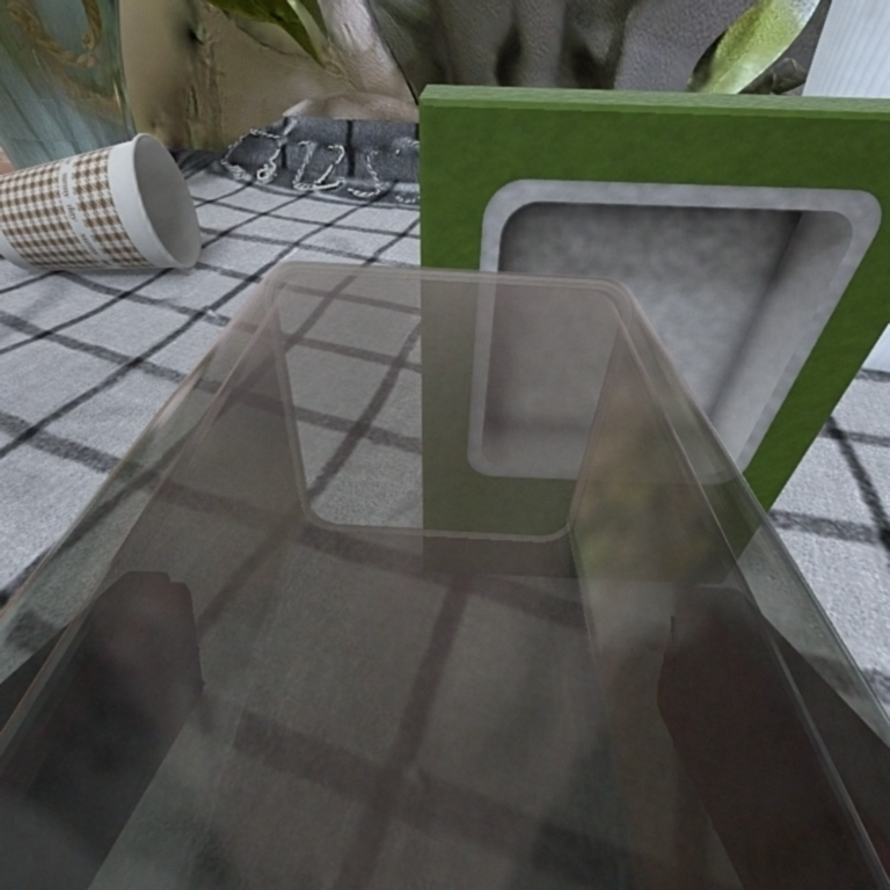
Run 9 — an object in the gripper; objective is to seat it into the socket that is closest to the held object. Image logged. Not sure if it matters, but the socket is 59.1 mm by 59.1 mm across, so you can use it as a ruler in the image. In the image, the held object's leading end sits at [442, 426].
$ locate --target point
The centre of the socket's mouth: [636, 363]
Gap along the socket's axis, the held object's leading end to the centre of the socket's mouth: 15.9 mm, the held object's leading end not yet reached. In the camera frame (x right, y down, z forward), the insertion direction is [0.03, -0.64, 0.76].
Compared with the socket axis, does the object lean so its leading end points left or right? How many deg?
Left, 1.1°
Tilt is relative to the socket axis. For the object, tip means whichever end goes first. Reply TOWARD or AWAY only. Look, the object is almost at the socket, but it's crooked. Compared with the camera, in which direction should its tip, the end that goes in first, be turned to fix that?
TOWARD
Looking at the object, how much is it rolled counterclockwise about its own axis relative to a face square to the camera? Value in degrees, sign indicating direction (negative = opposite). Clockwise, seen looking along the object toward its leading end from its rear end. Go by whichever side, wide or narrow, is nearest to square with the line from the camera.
0.2
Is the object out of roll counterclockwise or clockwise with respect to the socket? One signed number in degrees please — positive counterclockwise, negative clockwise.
-1.2
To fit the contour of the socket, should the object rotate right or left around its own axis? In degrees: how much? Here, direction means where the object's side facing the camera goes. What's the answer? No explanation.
Left, 1.2°
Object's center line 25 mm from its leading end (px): [437, 525]
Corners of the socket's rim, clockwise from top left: [503, 200], [867, 212], [728, 475], [479, 465]
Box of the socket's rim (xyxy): [479, 200, 867, 475]
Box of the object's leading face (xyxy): [256, 256, 644, 541]
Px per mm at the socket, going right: 5.3
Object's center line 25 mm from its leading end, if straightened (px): [436, 531]
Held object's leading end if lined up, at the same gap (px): [659, 410]
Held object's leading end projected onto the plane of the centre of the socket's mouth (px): [445, 379]
